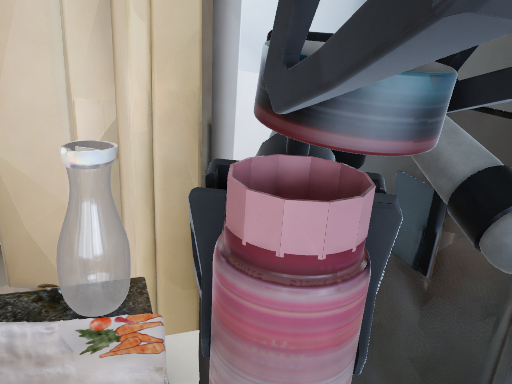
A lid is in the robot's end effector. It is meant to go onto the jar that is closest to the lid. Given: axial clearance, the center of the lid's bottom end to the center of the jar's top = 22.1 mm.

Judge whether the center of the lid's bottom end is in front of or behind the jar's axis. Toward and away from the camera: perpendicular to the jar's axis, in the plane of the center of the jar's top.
In front
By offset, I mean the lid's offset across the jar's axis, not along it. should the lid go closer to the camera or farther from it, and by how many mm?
farther from the camera, 7 mm
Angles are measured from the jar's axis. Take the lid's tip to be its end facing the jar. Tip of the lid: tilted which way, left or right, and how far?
4° to the left
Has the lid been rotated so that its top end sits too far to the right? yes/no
yes
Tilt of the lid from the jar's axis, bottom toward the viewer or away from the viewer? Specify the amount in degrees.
4° away
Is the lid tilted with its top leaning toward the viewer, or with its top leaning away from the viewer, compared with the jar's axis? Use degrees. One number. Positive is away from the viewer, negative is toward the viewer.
-4
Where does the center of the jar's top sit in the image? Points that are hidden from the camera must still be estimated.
[299, 173]
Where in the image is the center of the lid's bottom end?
[342, 126]
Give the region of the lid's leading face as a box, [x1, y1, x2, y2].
[253, 102, 435, 158]
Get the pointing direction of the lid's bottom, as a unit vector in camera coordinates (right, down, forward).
[-0.13, 0.90, 0.41]
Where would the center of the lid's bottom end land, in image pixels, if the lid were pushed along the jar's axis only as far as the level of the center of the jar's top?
[334, 183]
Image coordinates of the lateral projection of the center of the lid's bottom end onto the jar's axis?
[306, 118]
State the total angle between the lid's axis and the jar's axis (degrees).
5
